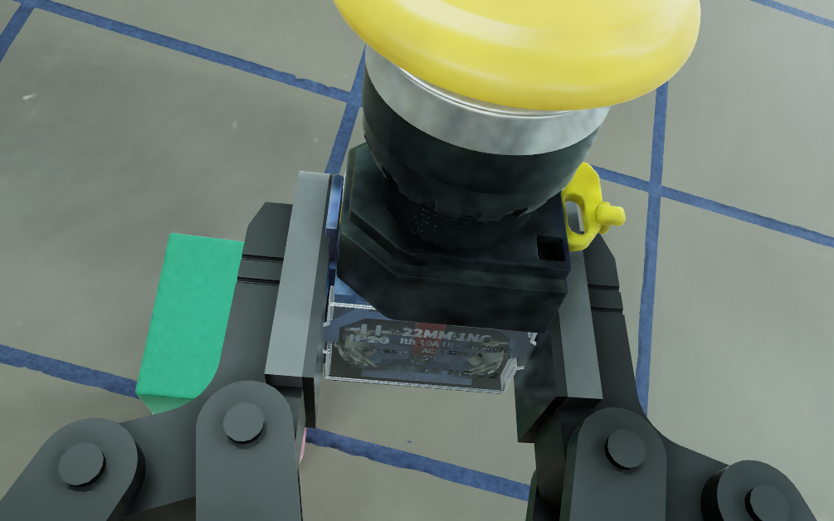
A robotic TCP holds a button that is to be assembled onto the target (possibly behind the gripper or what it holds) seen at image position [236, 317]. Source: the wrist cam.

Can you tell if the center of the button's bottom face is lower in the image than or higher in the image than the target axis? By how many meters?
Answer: lower, 0.0225 m

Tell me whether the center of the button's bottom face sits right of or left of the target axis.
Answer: right

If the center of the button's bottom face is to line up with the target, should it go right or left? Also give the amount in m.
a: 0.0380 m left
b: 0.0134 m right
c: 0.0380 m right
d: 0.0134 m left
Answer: a

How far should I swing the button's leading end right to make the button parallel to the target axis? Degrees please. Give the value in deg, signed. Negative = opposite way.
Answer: -4

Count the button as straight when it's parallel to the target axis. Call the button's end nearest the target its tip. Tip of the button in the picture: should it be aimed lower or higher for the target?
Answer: higher

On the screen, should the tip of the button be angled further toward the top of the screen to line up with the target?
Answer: Yes

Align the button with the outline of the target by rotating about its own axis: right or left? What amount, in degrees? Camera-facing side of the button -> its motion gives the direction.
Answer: right, 1°

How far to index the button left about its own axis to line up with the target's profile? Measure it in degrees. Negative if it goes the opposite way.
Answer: -1

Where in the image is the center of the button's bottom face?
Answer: (416, 323)

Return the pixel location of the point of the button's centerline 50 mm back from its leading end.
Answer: (468, 125)

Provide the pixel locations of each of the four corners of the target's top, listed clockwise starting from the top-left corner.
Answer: (168, 230), (326, 250), (309, 409), (133, 394)

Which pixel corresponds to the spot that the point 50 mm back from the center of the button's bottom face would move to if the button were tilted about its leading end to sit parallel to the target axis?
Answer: (501, 201)

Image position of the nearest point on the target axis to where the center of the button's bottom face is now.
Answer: (220, 198)

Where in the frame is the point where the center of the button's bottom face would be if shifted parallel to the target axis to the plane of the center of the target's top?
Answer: (364, 400)

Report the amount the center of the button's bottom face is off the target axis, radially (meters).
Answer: 0.0442 m
